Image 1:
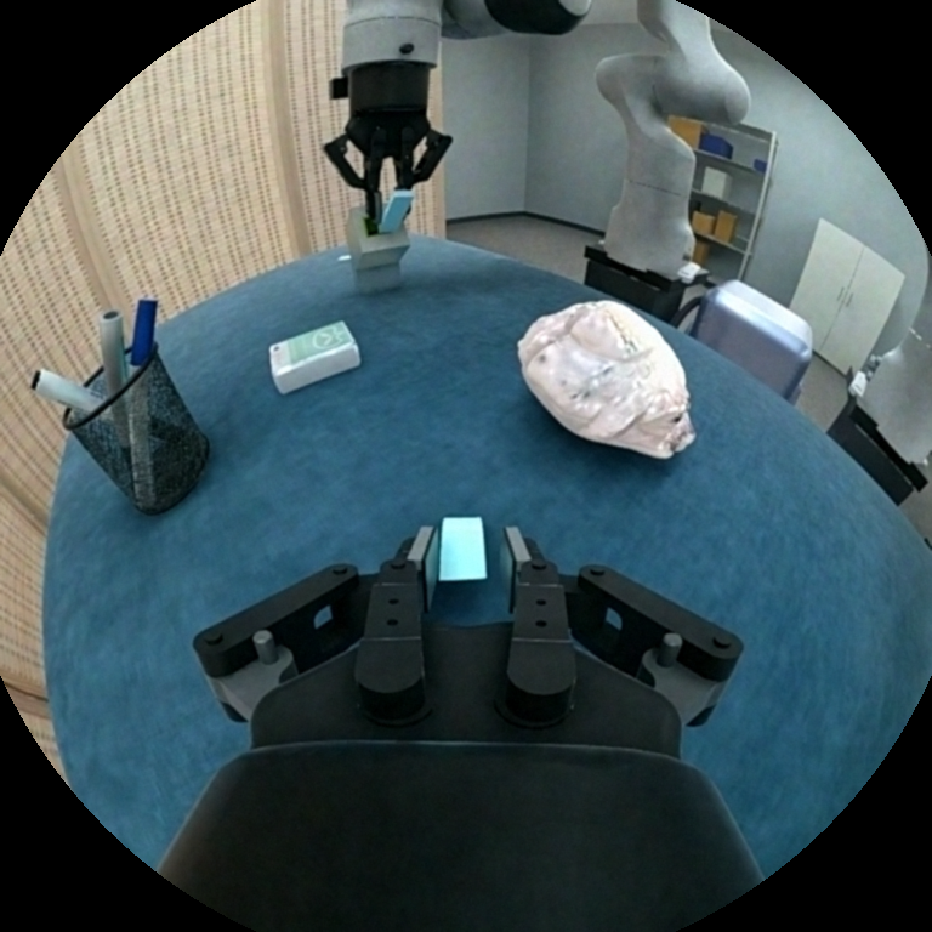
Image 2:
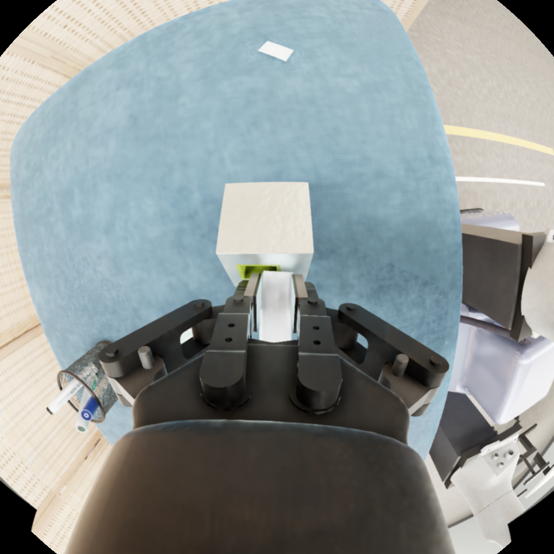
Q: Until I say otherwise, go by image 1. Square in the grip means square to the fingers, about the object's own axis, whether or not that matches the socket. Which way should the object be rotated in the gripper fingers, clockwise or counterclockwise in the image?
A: Counterclockwise

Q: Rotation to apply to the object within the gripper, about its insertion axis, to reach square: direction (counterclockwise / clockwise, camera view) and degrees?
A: counterclockwise, 8.7°

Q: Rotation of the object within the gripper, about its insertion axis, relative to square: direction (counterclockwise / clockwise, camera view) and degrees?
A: clockwise, 8.7°

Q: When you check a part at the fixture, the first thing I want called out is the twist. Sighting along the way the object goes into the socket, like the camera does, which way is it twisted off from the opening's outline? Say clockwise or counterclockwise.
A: clockwise

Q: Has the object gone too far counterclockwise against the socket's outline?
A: No

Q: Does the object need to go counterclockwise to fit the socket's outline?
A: Yes

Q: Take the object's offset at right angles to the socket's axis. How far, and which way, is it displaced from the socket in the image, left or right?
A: 11 mm right

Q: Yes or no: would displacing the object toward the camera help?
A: Yes

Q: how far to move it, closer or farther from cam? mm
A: closer, 5 mm
